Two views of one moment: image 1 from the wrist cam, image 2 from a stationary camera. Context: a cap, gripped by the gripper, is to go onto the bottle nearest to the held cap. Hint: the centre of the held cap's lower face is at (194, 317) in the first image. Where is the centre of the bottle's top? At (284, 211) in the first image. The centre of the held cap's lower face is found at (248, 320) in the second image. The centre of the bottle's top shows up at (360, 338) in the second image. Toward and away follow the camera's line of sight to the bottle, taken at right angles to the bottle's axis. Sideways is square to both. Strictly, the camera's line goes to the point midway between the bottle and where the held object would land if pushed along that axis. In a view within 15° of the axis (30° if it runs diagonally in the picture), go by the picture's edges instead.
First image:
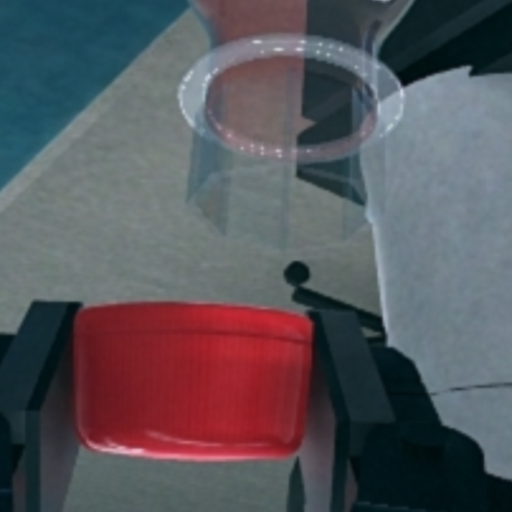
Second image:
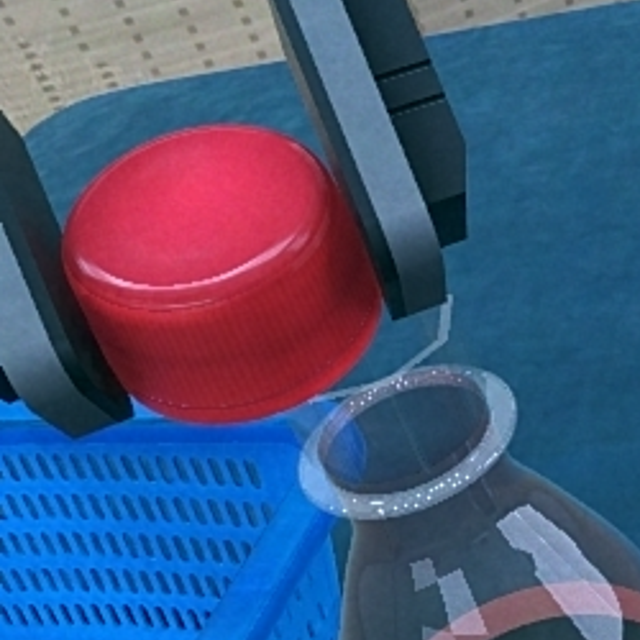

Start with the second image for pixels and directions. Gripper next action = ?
Swing the cap's back end 2.3° left and 15.5° away from the camera, pivoting on its leading end. Move the cap 11.2 mm right and 8.0 mm away from the camera. Then slide it straight on.
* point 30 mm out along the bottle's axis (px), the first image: (272, 433)
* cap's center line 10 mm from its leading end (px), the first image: (191, 393)
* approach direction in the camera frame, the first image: [0.08, -0.86, 0.51]
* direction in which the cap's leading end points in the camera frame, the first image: [0.03, -0.96, 0.27]
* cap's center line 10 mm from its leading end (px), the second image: (218, 258)
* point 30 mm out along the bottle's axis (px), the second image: (261, 125)
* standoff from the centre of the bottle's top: 12.7 mm
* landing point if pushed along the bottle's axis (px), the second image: (293, 404)
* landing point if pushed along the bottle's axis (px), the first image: (202, 232)
